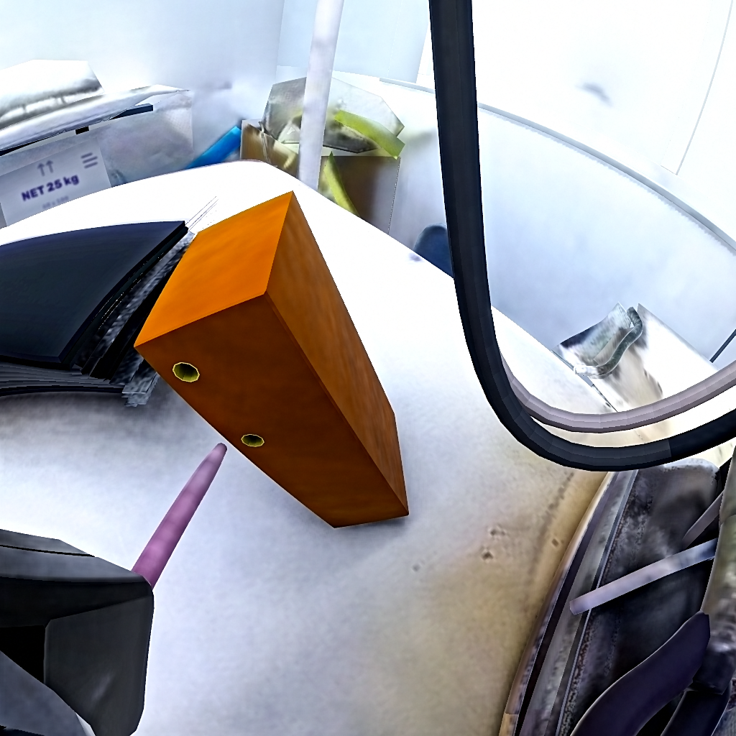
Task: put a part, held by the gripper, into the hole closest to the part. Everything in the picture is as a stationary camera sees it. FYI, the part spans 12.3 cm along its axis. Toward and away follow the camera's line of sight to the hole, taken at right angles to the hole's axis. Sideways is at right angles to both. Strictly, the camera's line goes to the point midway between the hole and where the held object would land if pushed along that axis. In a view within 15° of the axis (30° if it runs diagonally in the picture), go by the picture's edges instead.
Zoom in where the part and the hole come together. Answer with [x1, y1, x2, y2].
[140, 380, 300, 540]
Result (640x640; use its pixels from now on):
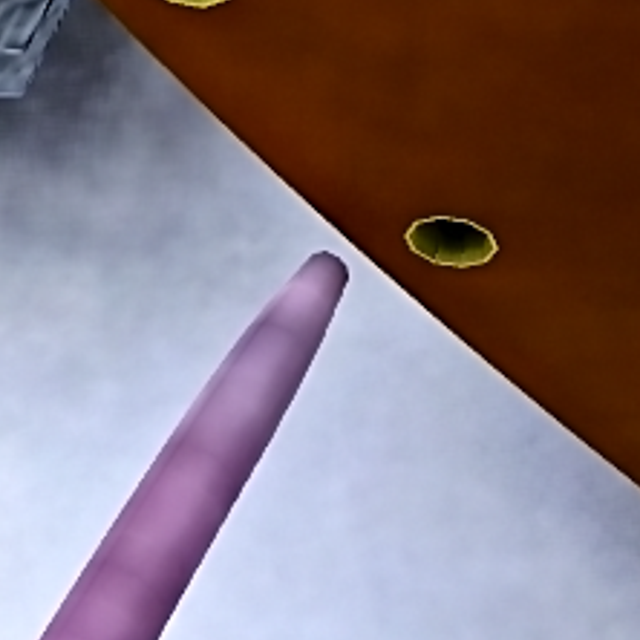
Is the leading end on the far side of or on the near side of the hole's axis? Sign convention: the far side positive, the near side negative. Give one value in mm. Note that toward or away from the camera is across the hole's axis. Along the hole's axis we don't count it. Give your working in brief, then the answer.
Leading end at [328, 270], hole at [451, 242]
Gap along the axis ≈ 3.6 mm
Pushed straight in, it lands at [337, 217]
Its miss has a component of 4.2 px to the near side
Scale that way ≈ 8.86 px/mm
Offset = 4.2 / 8.86 = 0.5 mm
Answer: -0.5
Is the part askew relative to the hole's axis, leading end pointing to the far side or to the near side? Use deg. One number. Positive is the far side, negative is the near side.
25
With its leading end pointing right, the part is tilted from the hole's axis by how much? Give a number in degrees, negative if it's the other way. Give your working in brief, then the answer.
Leading end at [328, 270]
20 mm back along its center line: [188, 491]
If it were straight, that would be at [280, 605]
The difference has a component of 94.0 px left
At about 20.35 px/mm, that's 94.0 / 20.35 = 4.6 mm
Its back end leans asin(4.6 / 20) = 13° that way, so its leading end points right
Answer: 13
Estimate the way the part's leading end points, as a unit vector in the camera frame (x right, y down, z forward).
[0.00, -0.33, 0.94]
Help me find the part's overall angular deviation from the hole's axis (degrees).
28°
